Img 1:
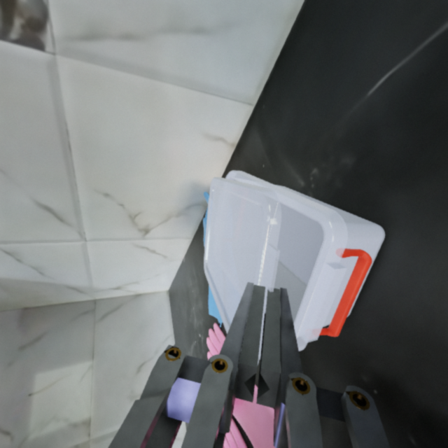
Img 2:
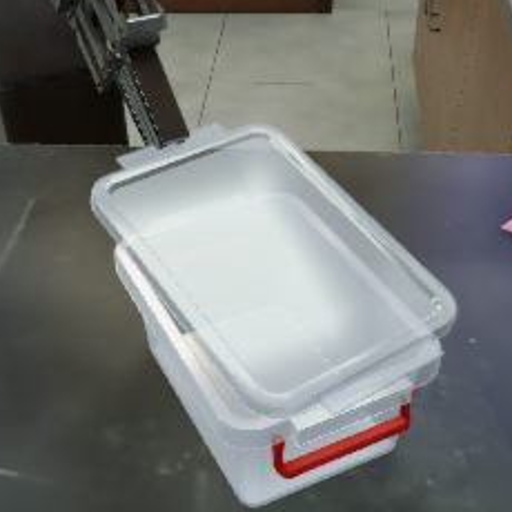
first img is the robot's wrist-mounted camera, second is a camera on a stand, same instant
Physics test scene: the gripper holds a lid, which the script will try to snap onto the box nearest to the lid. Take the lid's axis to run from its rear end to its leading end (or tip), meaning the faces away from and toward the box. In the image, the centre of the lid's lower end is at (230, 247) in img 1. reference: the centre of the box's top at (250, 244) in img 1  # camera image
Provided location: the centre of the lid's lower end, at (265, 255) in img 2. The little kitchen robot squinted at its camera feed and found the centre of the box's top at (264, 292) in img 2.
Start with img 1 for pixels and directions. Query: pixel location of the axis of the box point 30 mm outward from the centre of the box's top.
(227, 245)

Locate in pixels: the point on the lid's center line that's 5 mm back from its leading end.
(225, 247)

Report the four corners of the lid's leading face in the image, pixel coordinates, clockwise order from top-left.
(216, 176), (286, 192), (255, 383), (208, 269)

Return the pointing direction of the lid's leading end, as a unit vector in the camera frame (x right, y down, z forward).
[0.97, 0.04, 0.26]

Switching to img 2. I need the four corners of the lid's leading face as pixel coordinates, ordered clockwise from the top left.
(78, 193), (265, 124), (470, 322), (265, 434)

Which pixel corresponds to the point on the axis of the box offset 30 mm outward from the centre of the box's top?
(264, 253)

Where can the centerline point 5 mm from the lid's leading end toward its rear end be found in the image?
(266, 249)

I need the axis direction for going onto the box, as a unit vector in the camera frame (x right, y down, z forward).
[0.05, 0.72, 0.69]

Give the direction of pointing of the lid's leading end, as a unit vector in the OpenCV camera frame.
[-0.07, 0.61, 0.79]

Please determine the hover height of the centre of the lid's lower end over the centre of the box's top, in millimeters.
26.9

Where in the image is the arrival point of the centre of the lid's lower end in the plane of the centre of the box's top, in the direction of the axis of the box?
(265, 289)

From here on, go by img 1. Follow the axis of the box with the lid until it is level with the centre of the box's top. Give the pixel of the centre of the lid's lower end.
(251, 246)

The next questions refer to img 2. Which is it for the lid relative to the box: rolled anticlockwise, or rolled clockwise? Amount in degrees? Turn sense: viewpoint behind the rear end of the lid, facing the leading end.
8° anticlockwise

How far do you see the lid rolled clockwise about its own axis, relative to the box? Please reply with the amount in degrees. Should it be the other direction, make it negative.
-8

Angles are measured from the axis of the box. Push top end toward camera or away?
away

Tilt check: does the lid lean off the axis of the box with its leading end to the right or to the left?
Left

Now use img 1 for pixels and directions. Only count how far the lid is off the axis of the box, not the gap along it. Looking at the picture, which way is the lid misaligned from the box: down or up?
Down

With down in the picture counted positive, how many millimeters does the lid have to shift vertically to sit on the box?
-2.2 mm

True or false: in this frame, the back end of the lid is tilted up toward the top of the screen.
True

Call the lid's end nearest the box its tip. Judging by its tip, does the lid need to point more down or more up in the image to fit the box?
up
